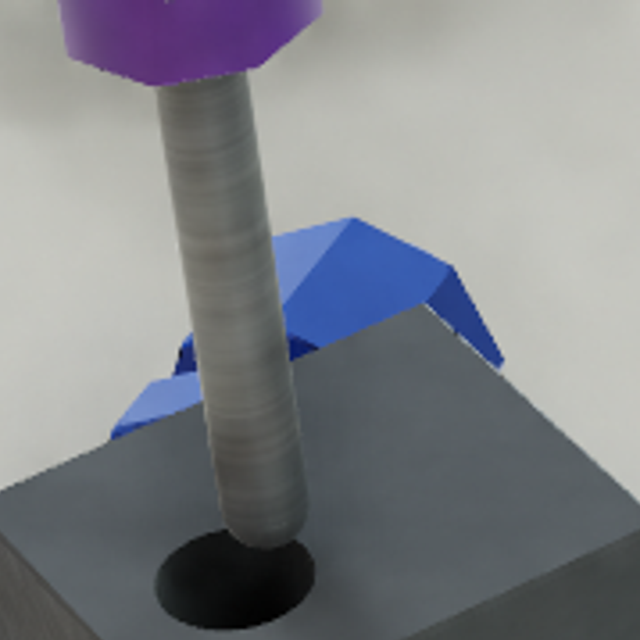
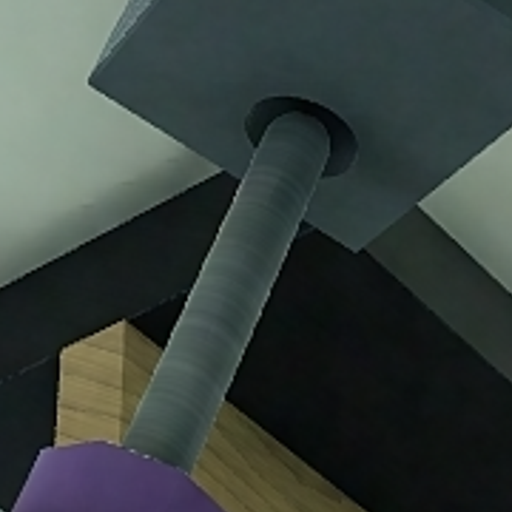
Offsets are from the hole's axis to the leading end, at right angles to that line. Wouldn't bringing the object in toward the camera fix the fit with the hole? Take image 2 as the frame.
No
